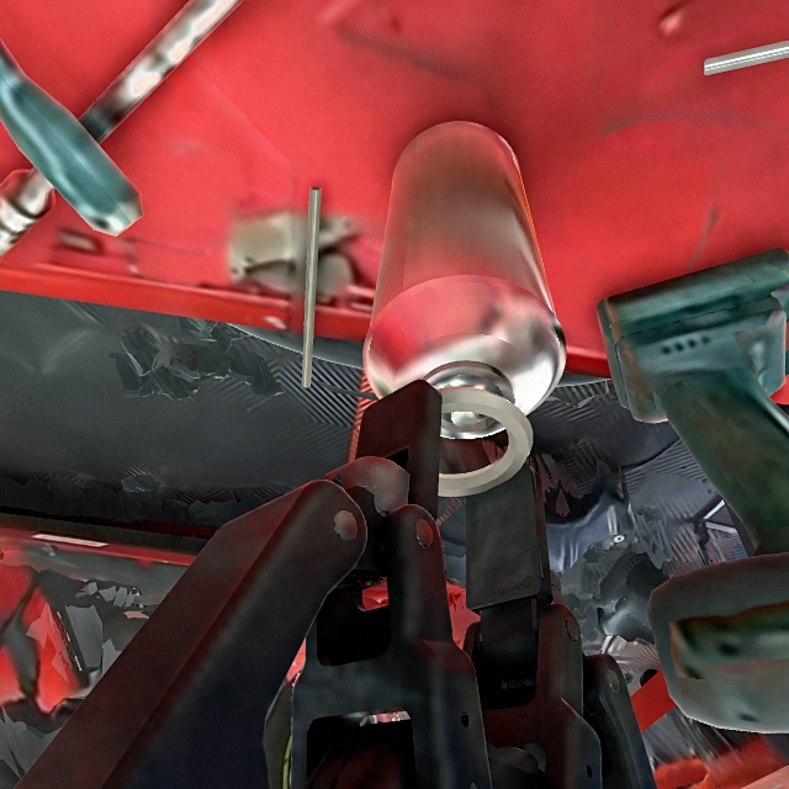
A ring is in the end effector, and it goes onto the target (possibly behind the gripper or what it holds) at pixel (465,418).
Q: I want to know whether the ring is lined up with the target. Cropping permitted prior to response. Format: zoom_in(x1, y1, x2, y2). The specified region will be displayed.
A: zoom_in(310, 310, 550, 550)
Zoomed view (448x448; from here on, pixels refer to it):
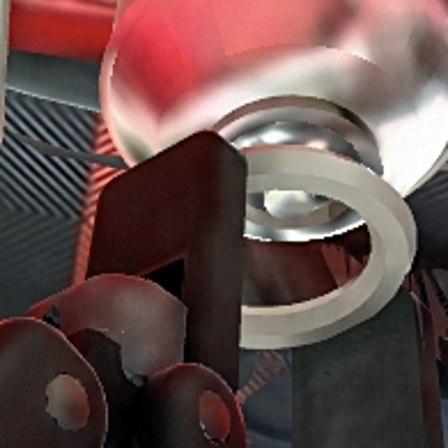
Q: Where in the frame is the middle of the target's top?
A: (290, 202)
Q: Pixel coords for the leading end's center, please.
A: (270, 239)
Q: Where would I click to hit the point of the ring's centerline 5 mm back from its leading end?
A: (272, 265)
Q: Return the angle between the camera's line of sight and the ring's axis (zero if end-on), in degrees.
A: 48.3 degrees
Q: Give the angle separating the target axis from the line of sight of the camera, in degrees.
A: 44.7 degrees
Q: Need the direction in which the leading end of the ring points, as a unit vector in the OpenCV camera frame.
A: [0.00, -0.69, 0.72]
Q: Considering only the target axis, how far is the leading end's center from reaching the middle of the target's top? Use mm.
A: 13.2 mm
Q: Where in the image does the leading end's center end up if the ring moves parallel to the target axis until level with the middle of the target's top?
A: (269, 177)
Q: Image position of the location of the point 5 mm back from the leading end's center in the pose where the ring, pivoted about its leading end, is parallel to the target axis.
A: (270, 265)
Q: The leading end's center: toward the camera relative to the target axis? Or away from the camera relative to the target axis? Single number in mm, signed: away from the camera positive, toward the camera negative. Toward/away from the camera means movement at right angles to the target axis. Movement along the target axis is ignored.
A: -5.6
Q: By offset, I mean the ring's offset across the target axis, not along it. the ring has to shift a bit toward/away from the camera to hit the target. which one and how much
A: away, 5.6 mm
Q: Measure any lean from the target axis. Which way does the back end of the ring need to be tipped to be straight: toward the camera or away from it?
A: The back end needs to be tipped toward the camera.
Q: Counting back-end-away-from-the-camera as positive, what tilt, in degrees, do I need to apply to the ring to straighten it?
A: -1.7 degrees
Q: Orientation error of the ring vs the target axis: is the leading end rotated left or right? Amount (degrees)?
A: Left, 3.2 degrees
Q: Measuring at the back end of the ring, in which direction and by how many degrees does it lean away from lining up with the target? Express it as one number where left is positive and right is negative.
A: -3.2°
